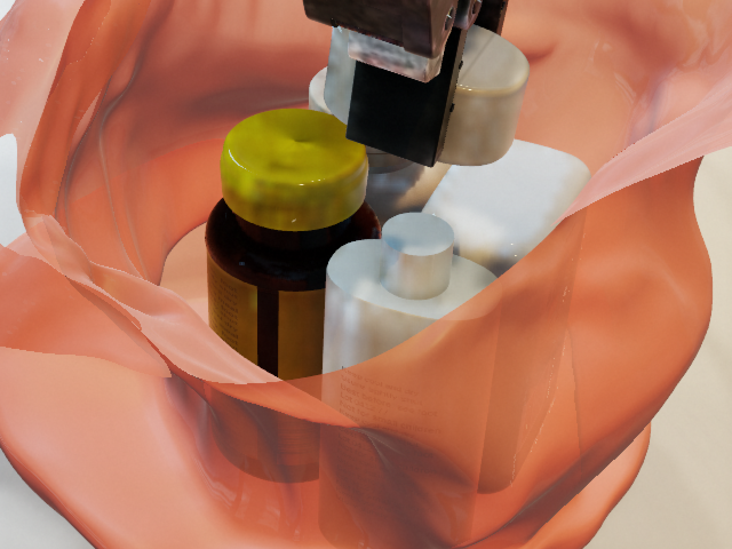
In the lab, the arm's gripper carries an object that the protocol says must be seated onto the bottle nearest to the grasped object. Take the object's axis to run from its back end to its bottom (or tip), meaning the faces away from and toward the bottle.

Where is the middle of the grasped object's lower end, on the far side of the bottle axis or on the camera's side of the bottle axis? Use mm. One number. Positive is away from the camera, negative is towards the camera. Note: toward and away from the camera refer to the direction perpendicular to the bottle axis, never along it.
-2

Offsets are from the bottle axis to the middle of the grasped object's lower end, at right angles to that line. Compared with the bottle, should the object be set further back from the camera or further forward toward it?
Further back

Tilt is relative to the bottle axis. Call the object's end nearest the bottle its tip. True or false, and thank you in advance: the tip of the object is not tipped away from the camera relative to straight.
False

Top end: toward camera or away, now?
toward

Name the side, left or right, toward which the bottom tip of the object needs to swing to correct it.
right

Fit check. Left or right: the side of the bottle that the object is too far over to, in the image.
Left

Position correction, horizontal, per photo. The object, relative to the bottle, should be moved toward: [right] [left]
Right
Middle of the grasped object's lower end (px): (418,116)
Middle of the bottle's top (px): (418,233)
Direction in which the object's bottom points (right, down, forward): [-0.13, 0.72, 0.69]
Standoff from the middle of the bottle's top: 35 mm
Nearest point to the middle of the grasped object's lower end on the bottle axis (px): (428,111)
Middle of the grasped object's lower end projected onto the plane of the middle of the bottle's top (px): (408,238)
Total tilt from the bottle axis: 7 degrees
